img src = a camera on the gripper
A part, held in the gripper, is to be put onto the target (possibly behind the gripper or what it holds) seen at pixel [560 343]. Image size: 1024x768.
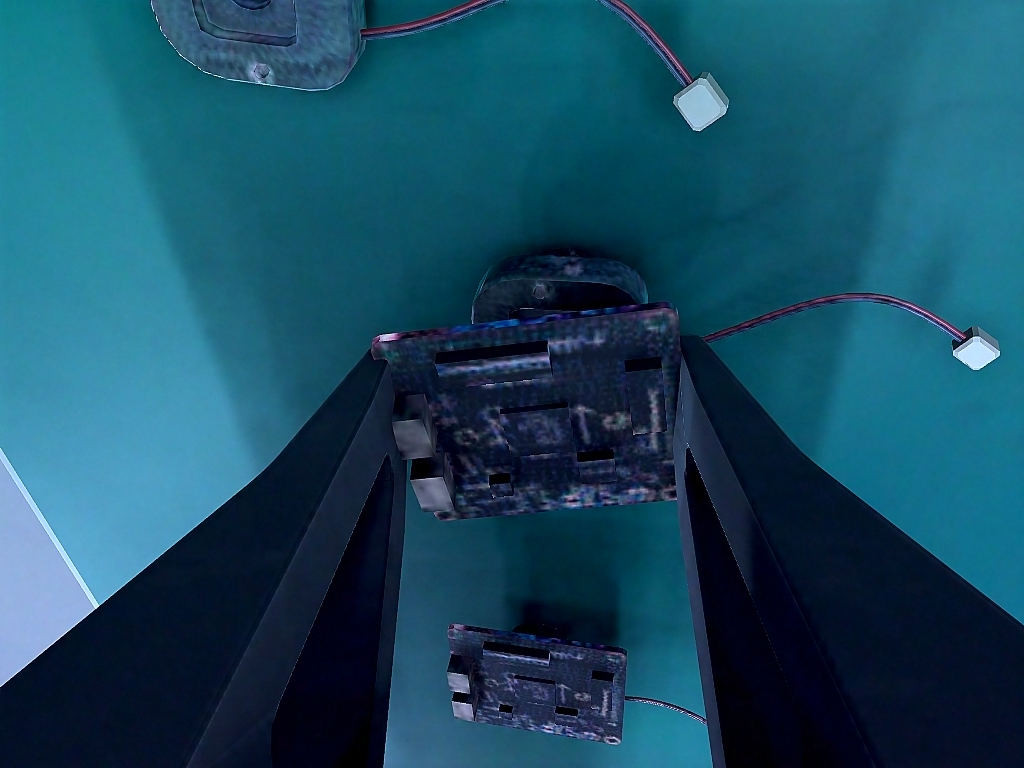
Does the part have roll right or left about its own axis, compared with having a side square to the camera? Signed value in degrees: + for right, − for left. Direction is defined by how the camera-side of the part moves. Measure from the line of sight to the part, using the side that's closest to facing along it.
-8
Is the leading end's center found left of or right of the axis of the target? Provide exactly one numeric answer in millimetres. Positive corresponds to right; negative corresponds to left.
-0.1
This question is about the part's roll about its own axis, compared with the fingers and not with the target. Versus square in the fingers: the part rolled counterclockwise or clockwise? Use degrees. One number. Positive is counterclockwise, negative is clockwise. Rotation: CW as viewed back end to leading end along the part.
6
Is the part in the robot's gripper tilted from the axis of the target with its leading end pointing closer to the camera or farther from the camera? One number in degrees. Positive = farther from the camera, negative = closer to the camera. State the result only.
-1
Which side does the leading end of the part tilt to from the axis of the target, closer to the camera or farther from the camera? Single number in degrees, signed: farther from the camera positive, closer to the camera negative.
-1
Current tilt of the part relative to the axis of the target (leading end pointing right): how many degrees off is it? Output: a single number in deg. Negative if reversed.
-10
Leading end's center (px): (542, 417)
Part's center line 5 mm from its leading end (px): (542, 445)
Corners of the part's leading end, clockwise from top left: (369, 332), (676, 296), (687, 488), (438, 511)
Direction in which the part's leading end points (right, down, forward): [0.01, -0.72, 0.69]
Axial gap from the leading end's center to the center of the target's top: 15.2 mm
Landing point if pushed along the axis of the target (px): (559, 344)
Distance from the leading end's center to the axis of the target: 0.2 mm
